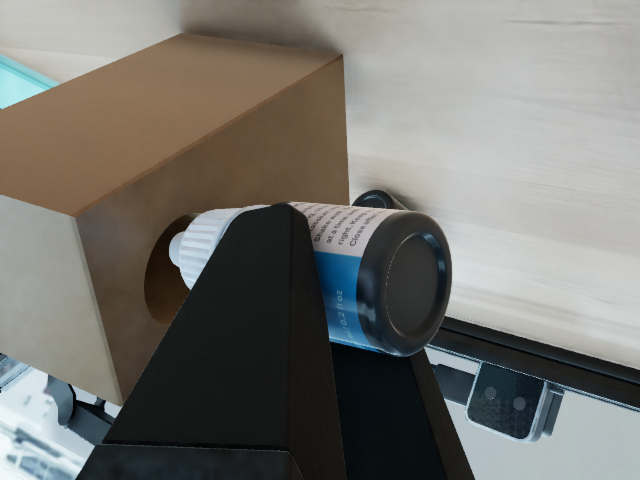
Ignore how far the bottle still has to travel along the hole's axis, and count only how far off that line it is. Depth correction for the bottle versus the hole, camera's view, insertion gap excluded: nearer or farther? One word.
farther
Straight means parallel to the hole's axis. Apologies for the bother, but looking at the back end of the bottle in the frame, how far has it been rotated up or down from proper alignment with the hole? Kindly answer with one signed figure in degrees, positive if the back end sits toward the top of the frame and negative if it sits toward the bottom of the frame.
+5°
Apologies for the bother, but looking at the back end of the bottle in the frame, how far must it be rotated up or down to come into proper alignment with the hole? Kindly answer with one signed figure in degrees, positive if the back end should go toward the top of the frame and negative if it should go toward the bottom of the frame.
-5°
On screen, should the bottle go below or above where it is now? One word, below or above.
below
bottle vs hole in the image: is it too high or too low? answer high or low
high
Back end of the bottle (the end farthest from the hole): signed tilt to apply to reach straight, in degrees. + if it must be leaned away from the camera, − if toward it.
13°
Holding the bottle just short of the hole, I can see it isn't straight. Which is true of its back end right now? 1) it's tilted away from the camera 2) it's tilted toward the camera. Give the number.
2
